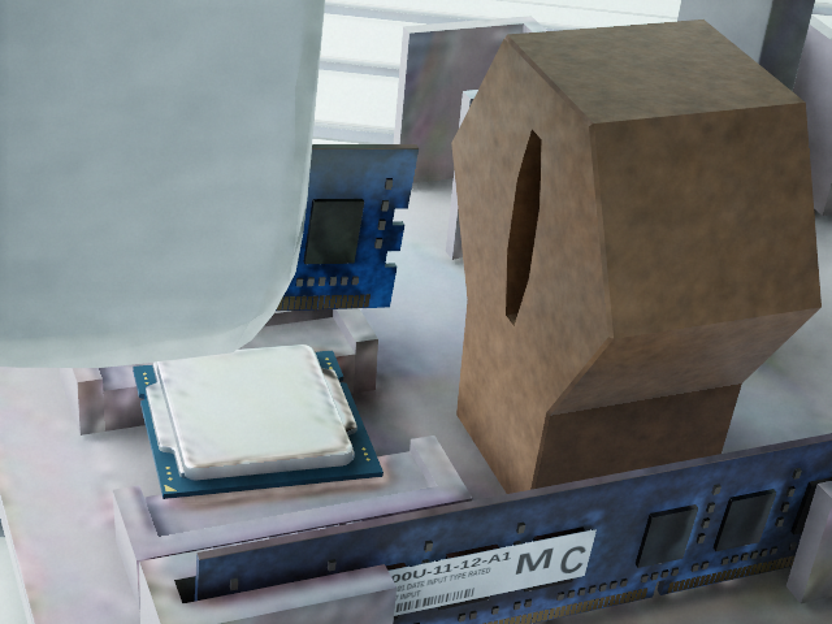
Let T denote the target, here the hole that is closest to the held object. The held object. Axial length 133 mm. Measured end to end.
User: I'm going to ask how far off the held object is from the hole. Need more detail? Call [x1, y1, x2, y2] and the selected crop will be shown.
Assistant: [200, 0, 640, 440]
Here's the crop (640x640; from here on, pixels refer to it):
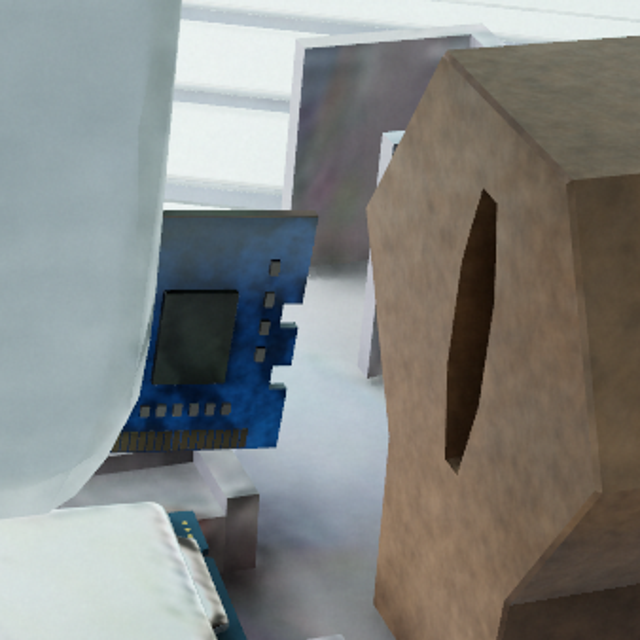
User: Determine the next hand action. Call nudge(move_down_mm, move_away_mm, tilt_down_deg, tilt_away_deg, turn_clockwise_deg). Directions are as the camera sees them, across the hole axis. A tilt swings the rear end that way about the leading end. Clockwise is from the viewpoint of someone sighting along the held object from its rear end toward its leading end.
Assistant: nudge(2.8, -3.9, 6, 0, 0)
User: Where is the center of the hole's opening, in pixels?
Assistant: (469, 336)
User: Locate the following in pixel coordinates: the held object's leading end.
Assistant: (295, 332)
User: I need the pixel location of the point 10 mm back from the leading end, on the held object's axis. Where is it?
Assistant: (210, 333)
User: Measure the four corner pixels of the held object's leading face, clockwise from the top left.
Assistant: (314, 211), (318, 217), (276, 446), (273, 440)
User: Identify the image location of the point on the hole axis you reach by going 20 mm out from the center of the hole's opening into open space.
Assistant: (305, 356)
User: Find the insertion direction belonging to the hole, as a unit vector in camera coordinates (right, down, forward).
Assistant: [0.93, -0.13, 0.34]
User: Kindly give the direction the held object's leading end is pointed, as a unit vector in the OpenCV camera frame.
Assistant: [0.94, -0.03, 0.34]
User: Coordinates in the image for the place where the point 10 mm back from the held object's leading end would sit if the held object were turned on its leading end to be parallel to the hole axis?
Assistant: (211, 342)
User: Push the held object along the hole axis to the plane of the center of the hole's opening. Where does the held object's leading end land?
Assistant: (453, 313)
